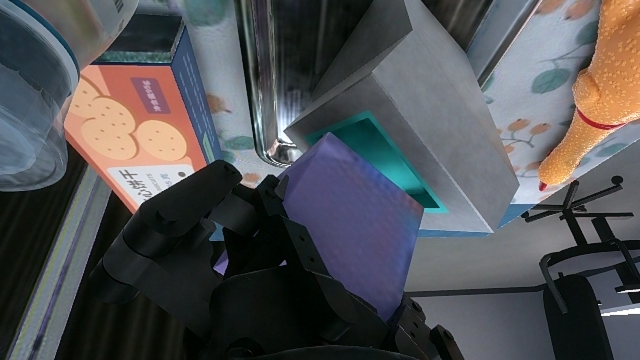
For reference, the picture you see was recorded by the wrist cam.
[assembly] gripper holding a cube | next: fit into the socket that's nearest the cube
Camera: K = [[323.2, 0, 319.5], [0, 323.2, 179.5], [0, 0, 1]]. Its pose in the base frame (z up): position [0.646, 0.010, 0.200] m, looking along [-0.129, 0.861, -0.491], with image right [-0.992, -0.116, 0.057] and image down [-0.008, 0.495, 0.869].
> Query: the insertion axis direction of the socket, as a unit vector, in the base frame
[-0.65, -0.08, -0.75]
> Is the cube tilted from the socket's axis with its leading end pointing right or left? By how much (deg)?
Left, 11°
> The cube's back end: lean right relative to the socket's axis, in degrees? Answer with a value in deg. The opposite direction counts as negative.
+11
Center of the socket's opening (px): (367, 170)
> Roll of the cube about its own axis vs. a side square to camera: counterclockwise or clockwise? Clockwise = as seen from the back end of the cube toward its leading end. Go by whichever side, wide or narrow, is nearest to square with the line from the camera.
Clockwise
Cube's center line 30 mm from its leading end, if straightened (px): (311, 228)
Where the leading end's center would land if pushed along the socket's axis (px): (365, 164)
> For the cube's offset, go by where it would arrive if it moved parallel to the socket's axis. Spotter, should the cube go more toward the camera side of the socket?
No
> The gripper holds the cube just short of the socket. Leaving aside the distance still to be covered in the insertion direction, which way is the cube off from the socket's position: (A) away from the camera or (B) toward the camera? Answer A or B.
B
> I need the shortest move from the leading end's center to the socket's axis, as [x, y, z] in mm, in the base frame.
[-2.7, 4.3, 1.9]
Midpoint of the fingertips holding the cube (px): (325, 226)
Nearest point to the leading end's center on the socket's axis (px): (345, 198)
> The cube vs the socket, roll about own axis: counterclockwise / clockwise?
Counterclockwise
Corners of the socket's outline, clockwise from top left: (309, 140), (364, 112), (440, 208), (370, 210)
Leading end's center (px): (341, 192)
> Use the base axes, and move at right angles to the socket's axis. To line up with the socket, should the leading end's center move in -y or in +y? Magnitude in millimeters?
+y, 4.3 mm
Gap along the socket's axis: 25.7 mm
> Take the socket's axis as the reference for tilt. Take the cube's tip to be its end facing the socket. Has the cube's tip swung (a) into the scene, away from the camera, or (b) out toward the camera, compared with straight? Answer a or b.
a
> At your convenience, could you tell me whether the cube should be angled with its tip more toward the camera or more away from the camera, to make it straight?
Toward
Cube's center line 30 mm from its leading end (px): (323, 231)
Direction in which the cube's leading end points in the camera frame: [0.38, -0.69, 0.61]
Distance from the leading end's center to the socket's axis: 5.4 mm
